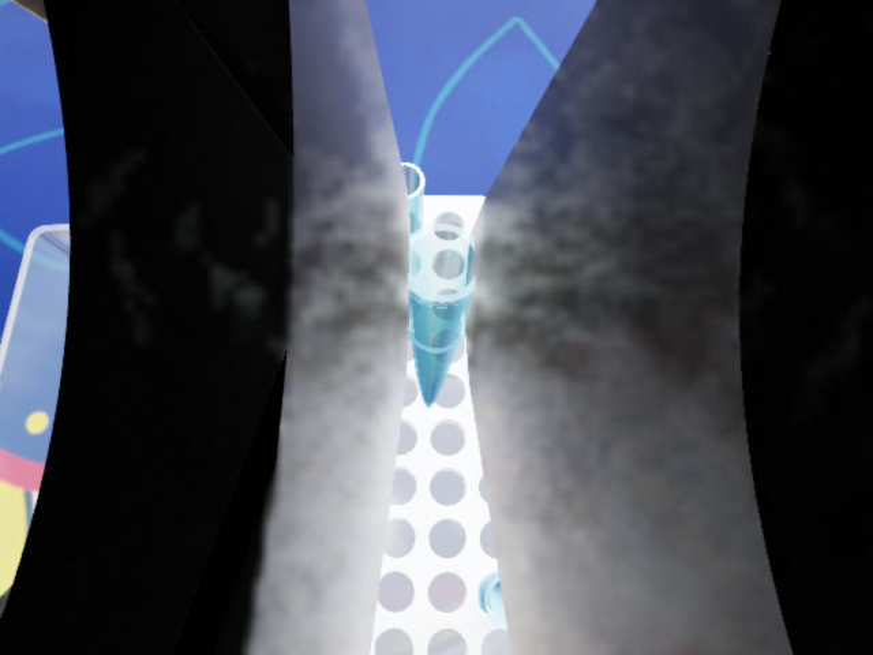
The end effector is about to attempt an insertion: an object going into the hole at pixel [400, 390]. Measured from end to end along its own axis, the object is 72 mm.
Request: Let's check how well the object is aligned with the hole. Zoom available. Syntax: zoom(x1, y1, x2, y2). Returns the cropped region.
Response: zoom(370, 350, 520, 500)
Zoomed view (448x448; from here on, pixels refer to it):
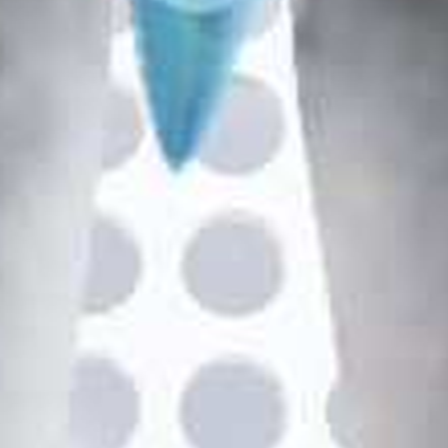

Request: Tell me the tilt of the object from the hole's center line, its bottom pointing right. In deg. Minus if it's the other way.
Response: -1.1

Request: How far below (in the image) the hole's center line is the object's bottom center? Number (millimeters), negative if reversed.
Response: 4.0

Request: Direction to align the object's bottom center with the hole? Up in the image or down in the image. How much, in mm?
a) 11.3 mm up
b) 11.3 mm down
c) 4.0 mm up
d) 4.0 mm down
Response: c

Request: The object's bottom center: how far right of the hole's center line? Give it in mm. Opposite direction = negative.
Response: 6.3

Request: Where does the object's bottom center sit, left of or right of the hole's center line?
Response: Right
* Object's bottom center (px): (175, 167)
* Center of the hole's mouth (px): (92, 122)
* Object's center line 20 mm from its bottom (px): (182, 97)
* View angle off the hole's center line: 14.1 degrees

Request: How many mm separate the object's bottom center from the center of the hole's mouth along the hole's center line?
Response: Hard to tell when looking along the axis: probably 0 to 15 mm. A look from the side would settle it.
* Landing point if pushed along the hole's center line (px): (175, 175)
